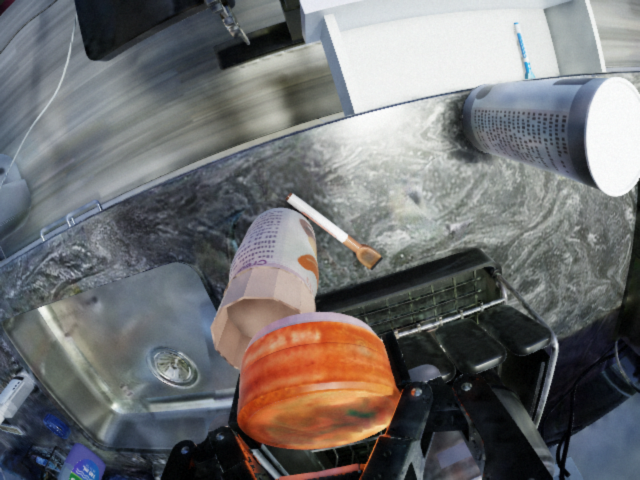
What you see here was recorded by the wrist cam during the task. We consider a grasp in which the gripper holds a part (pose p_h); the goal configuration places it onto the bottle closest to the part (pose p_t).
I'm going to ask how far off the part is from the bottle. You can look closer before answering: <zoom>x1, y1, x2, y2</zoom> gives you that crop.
<zoom>150, 90, 540, 480</zoom>
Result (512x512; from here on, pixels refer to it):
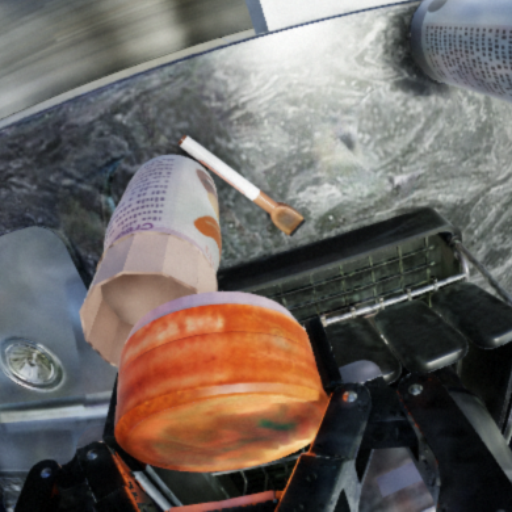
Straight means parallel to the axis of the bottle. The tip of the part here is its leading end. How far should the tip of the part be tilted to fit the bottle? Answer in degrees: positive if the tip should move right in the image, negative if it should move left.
+7°
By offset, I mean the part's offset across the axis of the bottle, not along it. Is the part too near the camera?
Yes
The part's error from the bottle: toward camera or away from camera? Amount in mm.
Toward camera, 18.5 mm.
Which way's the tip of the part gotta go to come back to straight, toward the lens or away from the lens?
Away
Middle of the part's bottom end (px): (213, 348)
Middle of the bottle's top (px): (147, 328)
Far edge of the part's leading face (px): (202, 390)
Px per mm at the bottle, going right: 2.2
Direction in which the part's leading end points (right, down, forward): [-0.12, -0.58, 0.81]
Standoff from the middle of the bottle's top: 29.5 mm
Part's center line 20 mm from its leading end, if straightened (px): (214, 386)
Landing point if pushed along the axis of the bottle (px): (213, 303)
